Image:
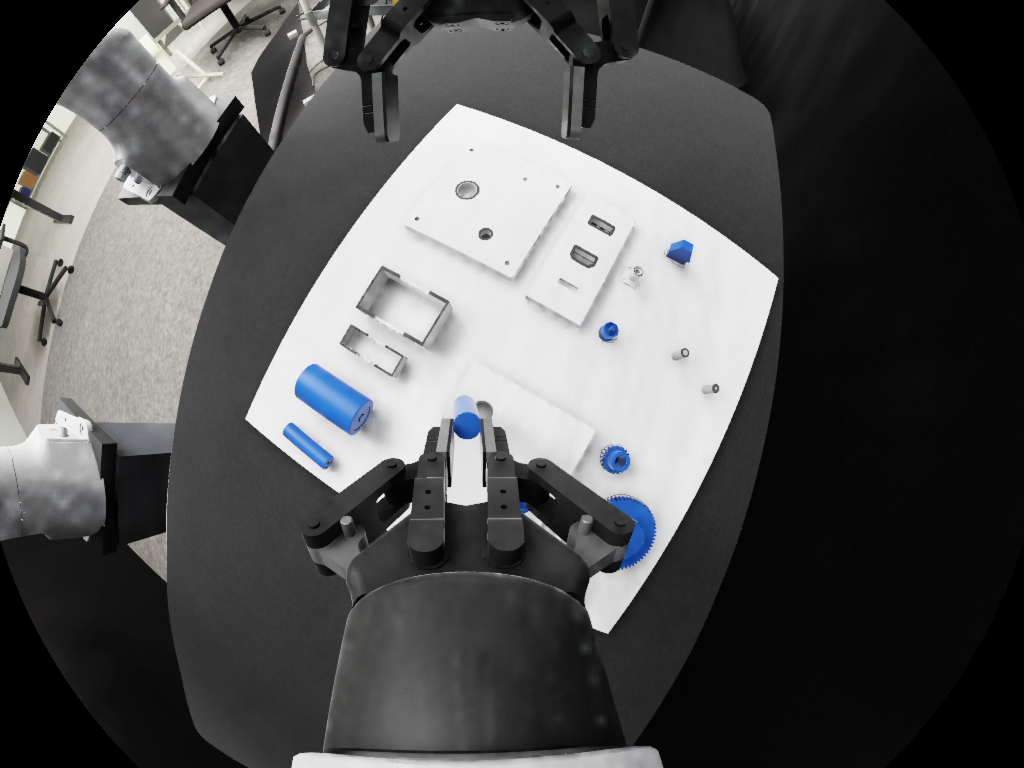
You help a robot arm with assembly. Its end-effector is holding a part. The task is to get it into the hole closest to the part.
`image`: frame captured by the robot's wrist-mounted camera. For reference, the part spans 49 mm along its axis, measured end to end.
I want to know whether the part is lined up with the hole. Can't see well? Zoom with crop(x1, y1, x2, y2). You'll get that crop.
crop(430, 350, 530, 450)
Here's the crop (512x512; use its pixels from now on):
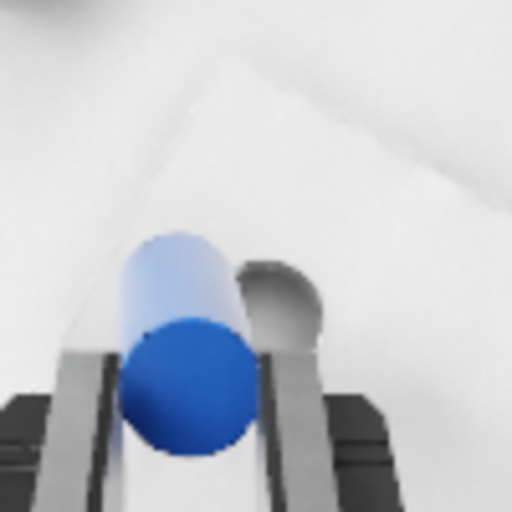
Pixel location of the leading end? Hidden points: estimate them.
[177, 290]
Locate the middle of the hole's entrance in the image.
[265, 317]
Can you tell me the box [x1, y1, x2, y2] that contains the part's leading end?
[118, 231, 236, 347]
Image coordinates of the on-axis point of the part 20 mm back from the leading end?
[181, 325]
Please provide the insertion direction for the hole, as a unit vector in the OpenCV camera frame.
[-0.01, 0.08, 1.00]
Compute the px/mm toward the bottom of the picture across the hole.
6.9
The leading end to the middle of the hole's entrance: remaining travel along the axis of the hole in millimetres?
Hard to tell when looking along the axis: roughly 10 to 38 mm. A look from the side would help.
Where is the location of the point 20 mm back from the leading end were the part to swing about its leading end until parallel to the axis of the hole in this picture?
[158, 286]
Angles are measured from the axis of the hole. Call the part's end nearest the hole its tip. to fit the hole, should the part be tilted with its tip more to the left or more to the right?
right
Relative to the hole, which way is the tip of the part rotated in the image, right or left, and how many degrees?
Left, 8.1 degrees
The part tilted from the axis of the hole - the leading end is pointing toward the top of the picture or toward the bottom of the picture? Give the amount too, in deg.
14.0° up
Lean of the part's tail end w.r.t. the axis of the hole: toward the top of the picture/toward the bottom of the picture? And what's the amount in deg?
14.0° down
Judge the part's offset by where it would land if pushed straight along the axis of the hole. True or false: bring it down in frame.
True
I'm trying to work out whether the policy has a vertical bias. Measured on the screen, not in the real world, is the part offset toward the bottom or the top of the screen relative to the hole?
Top
